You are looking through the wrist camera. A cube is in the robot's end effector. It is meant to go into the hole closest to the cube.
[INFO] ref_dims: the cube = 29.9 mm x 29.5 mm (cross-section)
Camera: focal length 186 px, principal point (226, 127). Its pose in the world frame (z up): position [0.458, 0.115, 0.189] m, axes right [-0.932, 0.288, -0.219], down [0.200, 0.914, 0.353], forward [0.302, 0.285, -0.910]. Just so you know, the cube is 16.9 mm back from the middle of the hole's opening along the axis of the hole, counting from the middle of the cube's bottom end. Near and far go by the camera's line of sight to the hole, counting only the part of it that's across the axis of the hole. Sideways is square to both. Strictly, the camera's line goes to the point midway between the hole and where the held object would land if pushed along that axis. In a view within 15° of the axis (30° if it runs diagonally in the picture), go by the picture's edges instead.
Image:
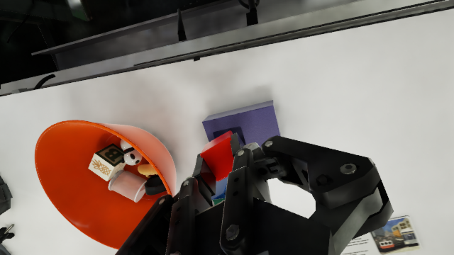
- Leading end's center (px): (225, 149)
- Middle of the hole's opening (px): (230, 142)
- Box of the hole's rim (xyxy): [212, 125, 248, 157]
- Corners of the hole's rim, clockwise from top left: (212, 131), (240, 125), (248, 152), (221, 157)
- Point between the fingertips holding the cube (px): (222, 151)
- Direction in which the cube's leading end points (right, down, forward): [0.04, -0.19, 0.98]
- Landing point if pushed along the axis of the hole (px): (228, 142)
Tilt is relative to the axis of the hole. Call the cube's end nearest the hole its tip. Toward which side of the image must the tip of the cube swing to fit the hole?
Right
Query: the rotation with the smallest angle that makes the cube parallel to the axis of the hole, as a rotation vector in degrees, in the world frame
[-7, 13, 0]
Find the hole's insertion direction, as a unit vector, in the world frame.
[0.00, 0.00, -1.00]
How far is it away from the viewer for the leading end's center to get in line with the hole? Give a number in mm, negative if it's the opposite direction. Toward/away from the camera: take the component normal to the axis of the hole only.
-1.0
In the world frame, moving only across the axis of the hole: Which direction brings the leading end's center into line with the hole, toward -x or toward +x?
-x
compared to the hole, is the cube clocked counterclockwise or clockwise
counterclockwise
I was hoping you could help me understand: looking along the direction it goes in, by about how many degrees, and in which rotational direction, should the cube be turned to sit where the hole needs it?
15° clockwise
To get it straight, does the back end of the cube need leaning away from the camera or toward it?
Away from the camera
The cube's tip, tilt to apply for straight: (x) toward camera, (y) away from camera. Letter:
x
